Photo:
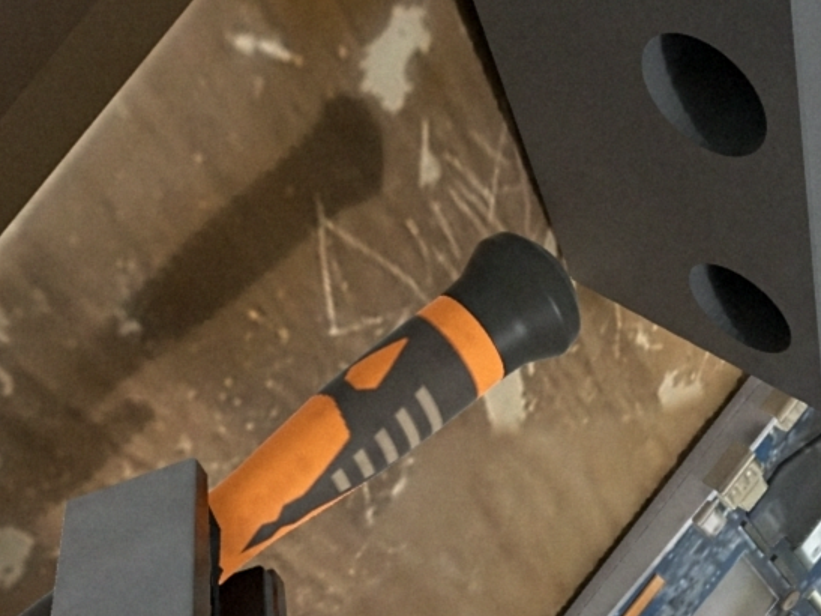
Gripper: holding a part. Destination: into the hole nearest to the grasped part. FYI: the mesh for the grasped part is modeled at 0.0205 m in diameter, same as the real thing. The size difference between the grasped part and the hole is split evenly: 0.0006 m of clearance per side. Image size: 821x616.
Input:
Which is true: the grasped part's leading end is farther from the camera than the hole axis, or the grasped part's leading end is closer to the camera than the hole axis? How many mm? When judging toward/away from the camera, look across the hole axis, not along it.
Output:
6.2 mm farther
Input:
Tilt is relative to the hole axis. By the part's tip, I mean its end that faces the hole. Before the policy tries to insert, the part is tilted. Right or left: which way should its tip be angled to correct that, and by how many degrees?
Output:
Left, 9 degrees
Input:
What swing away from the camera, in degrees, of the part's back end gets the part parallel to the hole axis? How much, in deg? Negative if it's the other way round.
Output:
2
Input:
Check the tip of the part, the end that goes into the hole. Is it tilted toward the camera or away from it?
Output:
Away from it
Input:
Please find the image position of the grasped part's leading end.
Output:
[556, 271]
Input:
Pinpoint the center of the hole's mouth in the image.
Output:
[702, 97]
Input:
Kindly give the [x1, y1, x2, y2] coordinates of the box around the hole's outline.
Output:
[641, 32, 766, 156]
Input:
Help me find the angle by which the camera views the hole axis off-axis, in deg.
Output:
60
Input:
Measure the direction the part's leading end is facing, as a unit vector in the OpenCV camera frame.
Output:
[0.79, -0.62, 0.06]
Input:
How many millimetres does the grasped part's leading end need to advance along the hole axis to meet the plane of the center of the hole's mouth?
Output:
30.2 mm
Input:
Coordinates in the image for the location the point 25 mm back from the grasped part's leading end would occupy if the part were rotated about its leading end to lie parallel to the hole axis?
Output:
[439, 394]
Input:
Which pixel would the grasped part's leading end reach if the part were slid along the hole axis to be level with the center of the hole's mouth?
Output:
[695, 123]
